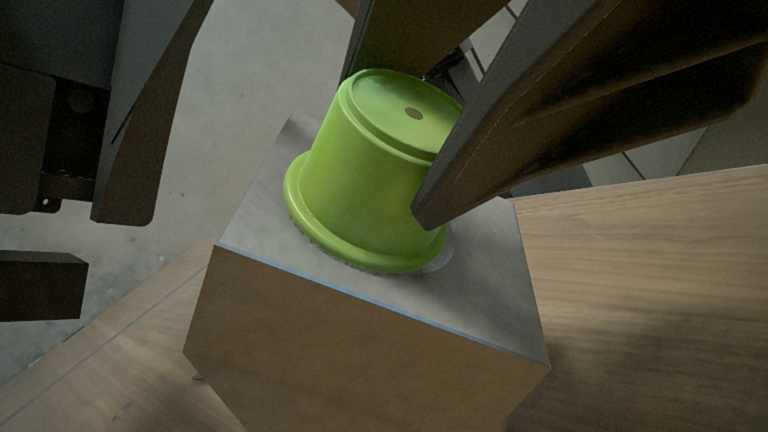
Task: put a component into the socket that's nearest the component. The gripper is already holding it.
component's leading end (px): (366, 207)
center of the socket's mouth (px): (377, 211)
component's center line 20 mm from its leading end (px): (392, 155)
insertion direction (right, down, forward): [-0.39, 0.75, 0.54]
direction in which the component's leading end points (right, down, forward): [-0.37, 0.70, 0.61]
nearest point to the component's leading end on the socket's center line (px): (380, 205)
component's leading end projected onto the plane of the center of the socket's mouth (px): (363, 213)

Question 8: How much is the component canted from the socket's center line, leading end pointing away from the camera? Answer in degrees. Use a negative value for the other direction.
5

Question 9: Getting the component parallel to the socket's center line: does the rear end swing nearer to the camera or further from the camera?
further

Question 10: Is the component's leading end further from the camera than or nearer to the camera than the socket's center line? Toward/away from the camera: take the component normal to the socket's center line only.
nearer

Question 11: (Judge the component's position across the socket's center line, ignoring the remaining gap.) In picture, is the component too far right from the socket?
No

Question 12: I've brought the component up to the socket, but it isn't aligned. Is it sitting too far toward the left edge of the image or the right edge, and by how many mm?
The left edge, 3.4 mm
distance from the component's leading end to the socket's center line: 5.5 mm
